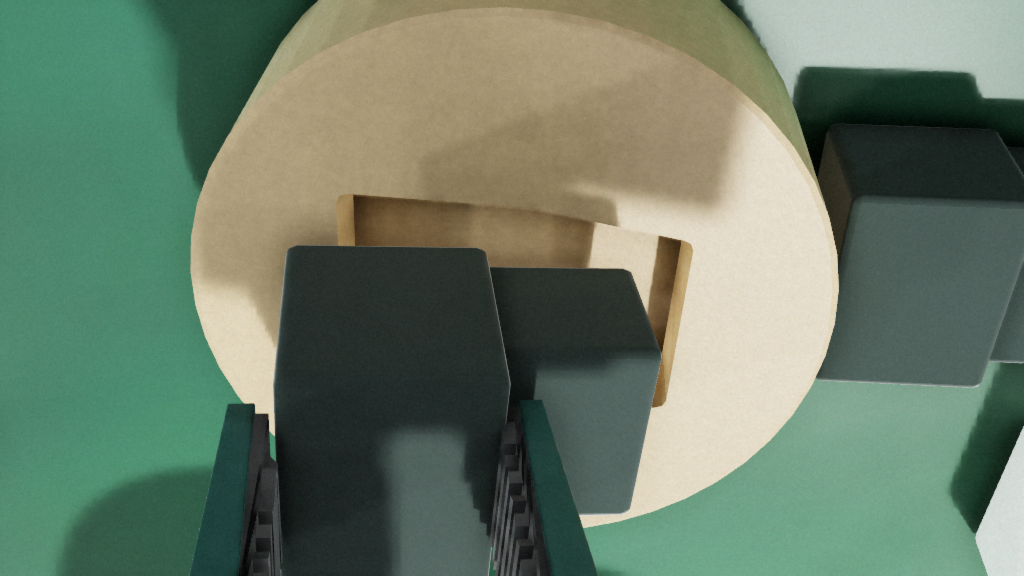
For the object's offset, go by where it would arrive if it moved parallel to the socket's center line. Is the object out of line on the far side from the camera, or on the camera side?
On the far side from the camera, 2.0 mm.
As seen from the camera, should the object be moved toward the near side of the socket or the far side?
near
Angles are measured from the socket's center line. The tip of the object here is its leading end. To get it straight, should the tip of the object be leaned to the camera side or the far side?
Lean it 3° to the camera side.
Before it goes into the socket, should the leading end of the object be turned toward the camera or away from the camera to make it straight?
toward
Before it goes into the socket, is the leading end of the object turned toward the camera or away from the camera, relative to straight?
away
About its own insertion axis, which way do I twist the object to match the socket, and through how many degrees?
Counterclockwise, through 2 degrees.
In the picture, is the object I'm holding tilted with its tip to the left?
Yes
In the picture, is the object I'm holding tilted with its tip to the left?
Yes
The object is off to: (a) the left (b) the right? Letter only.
a
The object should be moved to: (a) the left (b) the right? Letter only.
b
